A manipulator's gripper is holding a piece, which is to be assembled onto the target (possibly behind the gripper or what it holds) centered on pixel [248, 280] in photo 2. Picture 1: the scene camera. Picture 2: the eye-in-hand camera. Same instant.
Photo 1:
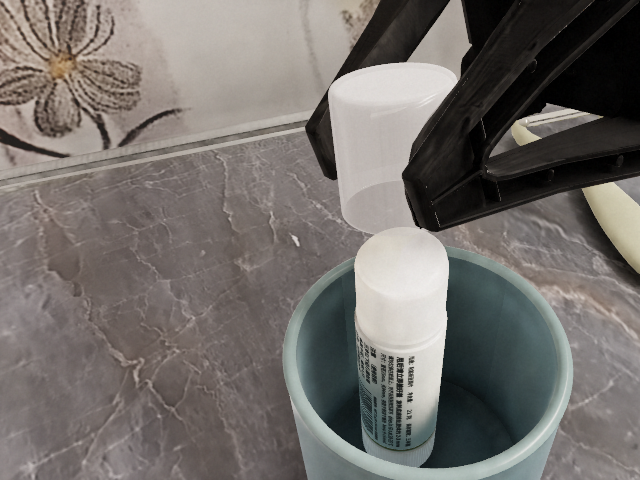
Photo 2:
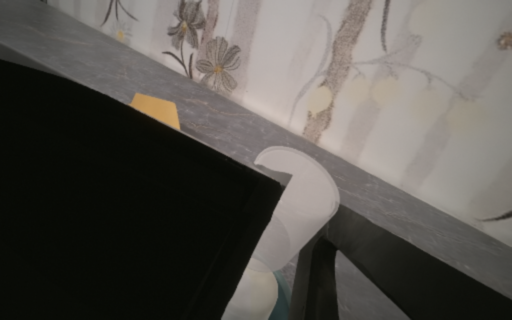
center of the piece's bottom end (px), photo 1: (399, 205)
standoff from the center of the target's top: 18 mm
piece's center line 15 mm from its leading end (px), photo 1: (395, 141)
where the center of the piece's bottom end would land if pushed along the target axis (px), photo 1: (399, 261)
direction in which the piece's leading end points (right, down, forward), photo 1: [0.13, 0.84, 0.52]
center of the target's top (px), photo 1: (406, 248)
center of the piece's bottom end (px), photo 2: (257, 234)
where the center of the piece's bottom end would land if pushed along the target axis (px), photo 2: (244, 268)
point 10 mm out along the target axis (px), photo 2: (255, 262)
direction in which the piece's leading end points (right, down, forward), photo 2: [-0.41, 0.69, 0.59]
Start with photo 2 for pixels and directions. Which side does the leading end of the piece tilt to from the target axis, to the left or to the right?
left
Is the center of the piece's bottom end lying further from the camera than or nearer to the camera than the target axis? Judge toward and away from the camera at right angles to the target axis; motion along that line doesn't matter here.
further
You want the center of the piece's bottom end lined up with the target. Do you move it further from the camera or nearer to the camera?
nearer
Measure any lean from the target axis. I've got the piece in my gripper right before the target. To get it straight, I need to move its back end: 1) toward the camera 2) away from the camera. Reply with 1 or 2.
2
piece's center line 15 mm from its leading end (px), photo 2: (278, 206)
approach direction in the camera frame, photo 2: [-0.25, 0.82, 0.52]
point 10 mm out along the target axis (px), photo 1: (406, 217)
